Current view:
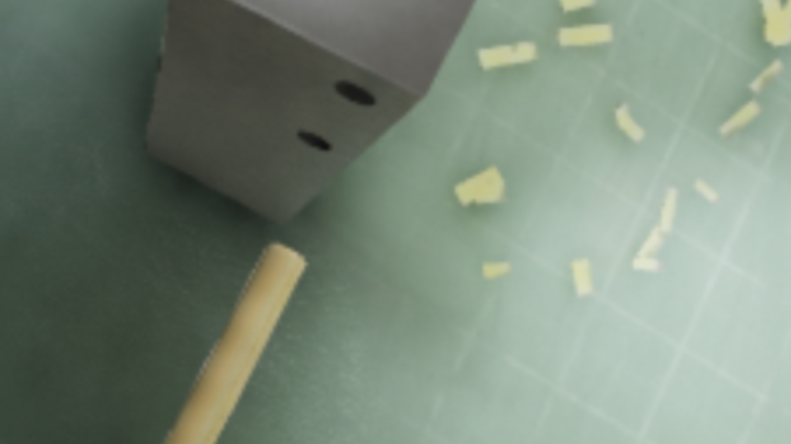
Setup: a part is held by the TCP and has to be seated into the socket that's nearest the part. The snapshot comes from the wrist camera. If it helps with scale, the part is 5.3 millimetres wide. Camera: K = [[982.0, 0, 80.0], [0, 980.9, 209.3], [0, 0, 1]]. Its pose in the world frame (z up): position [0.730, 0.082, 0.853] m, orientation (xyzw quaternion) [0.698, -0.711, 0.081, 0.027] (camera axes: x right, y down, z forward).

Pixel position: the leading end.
[287, 252]

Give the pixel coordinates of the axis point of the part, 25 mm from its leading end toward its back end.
[195, 430]

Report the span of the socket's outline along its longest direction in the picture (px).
45 px

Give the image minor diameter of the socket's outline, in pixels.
17 px

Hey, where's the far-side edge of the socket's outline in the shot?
[350, 100]

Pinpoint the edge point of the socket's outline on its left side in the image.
[333, 83]

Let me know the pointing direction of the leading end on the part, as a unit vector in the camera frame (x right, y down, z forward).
[0.48, -0.86, 0.17]

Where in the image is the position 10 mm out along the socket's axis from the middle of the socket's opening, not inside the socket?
[321, 154]

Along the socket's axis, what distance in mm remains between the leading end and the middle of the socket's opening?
26.0 mm

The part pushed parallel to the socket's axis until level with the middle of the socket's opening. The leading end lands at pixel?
[380, 78]

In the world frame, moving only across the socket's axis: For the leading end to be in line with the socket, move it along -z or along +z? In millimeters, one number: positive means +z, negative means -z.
-8.7

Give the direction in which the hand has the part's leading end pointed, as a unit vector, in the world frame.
[0.86, -0.51, -0.02]

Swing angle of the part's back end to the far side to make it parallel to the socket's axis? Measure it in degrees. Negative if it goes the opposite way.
1

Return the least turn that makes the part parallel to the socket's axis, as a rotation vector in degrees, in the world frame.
[-1, -1, 0]

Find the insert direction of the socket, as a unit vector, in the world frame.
[0.85, -0.52, 0.00]

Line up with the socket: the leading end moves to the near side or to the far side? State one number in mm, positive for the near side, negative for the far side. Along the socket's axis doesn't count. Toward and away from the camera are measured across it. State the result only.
-8.4

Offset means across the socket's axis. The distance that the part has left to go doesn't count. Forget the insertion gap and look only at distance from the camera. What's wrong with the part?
Too close to the camera.

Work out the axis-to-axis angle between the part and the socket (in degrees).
1 deg
